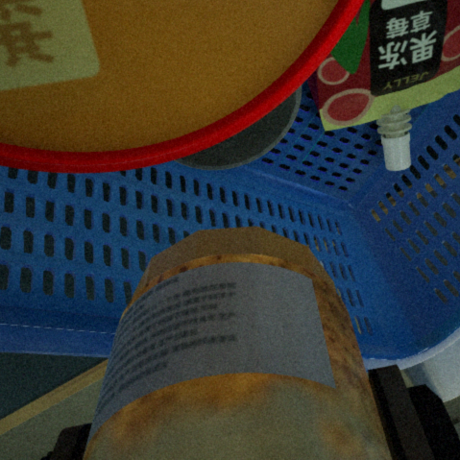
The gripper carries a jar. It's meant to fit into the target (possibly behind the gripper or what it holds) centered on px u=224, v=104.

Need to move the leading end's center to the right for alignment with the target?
yes
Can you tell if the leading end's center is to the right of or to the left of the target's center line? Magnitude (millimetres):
22 mm left
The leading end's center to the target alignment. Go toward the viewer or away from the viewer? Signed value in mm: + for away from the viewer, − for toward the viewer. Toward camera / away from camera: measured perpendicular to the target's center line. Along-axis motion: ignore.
-10
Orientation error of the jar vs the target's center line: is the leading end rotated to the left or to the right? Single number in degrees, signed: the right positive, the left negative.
10
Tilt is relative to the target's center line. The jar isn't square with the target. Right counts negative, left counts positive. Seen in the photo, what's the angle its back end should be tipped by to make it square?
-10°
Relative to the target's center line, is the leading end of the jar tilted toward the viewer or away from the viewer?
away
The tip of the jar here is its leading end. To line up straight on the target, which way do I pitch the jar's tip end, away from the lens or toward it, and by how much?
Toward the lens, 15°
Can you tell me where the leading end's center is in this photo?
[236, 309]
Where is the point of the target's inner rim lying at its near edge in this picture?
[201, 33]
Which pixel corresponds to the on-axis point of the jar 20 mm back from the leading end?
[237, 358]
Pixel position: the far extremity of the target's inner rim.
[242, 161]
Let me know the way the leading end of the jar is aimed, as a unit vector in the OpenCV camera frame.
[-0.09, -0.55, 0.83]
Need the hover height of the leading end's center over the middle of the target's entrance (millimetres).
93
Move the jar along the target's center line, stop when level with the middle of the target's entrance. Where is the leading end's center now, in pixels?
[183, 141]
